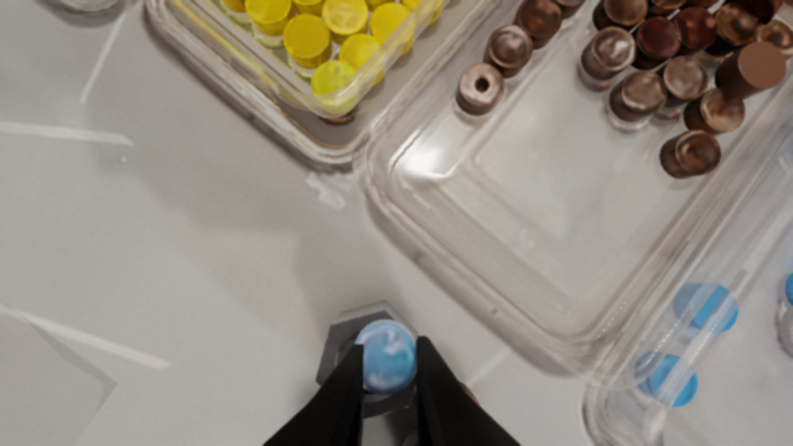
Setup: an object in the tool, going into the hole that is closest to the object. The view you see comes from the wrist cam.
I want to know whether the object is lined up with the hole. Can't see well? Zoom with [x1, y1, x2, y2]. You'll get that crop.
[260, 200, 480, 420]
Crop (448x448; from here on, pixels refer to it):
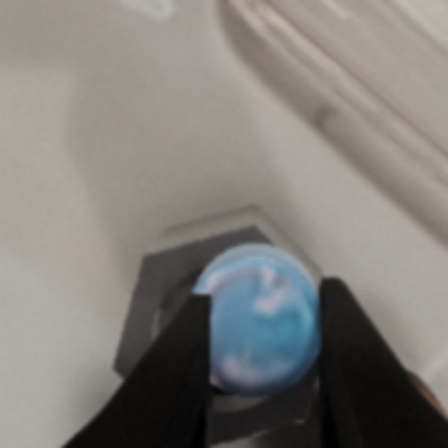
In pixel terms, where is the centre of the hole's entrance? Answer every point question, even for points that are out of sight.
(224, 337)
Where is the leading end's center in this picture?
(255, 305)
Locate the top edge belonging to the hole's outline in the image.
(225, 263)
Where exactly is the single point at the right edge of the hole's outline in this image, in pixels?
(297, 336)
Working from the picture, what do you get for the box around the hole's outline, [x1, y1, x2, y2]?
[151, 263, 296, 412]
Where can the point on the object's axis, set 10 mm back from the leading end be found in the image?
(254, 322)
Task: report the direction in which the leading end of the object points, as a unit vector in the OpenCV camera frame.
[-0.01, 0.10, 1.00]
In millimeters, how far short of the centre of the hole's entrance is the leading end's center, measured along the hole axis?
5.0 mm
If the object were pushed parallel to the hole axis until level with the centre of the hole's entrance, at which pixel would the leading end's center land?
(255, 297)
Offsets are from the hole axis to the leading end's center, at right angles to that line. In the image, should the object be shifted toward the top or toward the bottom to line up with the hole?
Toward the bottom
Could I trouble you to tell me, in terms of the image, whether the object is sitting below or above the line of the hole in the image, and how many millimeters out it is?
Above, 6.2 mm
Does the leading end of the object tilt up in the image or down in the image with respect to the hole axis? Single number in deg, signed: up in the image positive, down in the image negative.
0
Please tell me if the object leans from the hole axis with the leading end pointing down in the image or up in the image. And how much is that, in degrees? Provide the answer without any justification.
0 deg
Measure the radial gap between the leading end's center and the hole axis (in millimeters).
7.9 mm
